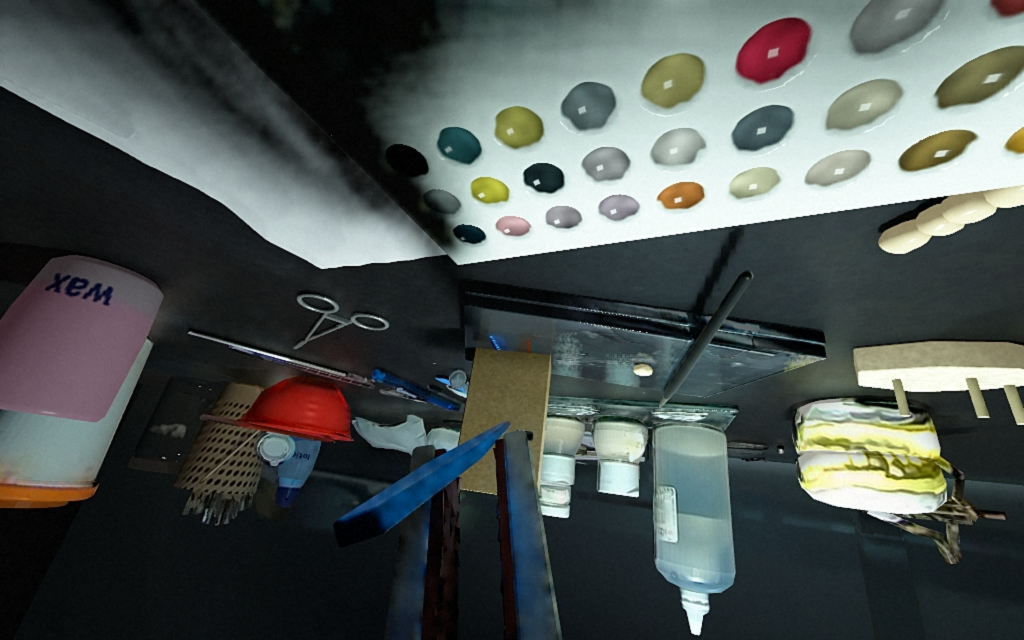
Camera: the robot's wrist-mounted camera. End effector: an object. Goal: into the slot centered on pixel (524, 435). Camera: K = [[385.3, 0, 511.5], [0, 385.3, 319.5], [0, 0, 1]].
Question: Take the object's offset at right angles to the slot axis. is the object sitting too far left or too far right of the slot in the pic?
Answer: too far left
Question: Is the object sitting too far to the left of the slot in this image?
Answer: Yes
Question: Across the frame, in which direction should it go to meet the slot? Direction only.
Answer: right
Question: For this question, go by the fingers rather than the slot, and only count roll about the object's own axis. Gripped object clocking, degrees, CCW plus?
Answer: +12°
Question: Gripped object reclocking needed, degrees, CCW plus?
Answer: -12°
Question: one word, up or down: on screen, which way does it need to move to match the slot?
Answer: down
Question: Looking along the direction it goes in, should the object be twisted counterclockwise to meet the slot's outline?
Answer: No.
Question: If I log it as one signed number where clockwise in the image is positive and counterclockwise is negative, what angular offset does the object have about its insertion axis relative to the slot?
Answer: -27°
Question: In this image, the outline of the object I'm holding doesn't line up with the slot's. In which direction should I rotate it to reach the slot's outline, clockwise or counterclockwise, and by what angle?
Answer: Clockwise, 27°.
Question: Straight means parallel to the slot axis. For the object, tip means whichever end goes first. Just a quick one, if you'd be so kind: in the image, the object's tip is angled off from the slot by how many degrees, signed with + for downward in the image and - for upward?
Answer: -12°
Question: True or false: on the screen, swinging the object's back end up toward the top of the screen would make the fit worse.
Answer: False
